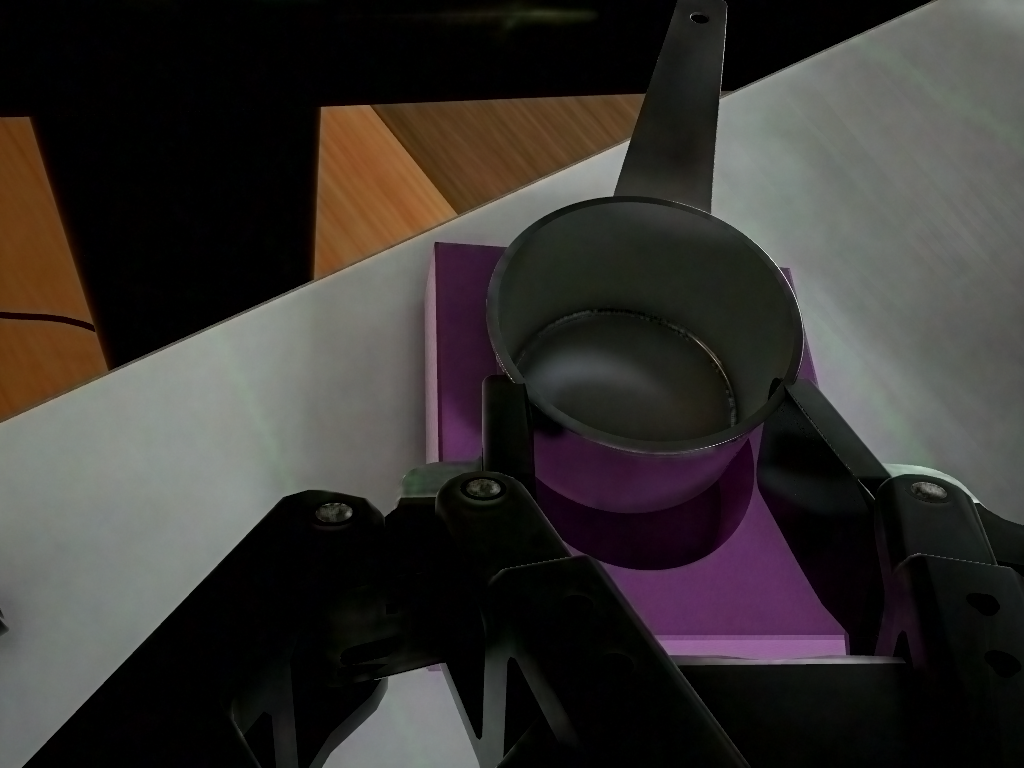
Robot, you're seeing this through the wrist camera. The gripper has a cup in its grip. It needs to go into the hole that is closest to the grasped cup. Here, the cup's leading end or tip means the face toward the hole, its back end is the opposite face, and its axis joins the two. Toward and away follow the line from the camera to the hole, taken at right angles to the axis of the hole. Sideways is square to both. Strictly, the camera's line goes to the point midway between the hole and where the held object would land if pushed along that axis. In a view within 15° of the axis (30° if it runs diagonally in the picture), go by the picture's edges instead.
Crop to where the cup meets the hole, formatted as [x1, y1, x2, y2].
[280, 140, 870, 730]
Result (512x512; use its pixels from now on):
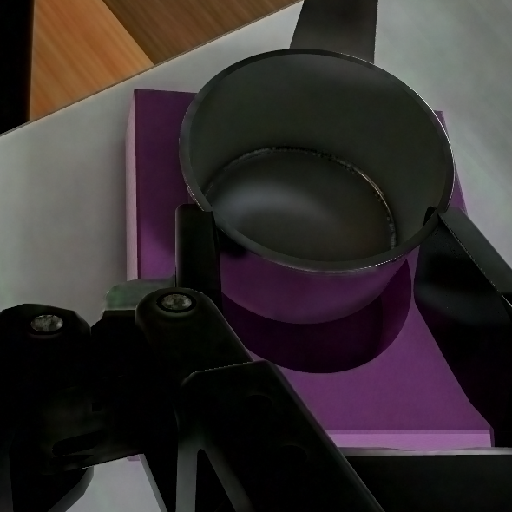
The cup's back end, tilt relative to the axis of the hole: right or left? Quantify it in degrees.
Left, 8°
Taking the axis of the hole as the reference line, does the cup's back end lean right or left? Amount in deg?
Left, 8°
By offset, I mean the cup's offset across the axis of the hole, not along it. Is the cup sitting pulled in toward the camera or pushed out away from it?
Pushed out away from the camera, 1.5 mm.
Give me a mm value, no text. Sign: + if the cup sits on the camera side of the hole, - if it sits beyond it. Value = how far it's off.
-1.5
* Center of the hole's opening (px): [305, 266]
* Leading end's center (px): [294, 231]
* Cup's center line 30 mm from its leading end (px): [316, 152]
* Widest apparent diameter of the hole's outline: 225 px
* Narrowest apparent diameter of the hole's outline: 188 px
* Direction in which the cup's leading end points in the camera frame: [-0.05, 0.55, 0.84]
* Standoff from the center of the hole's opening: 8.1 mm
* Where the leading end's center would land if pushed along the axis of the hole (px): [285, 247]
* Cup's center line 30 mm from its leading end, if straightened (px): [336, 158]
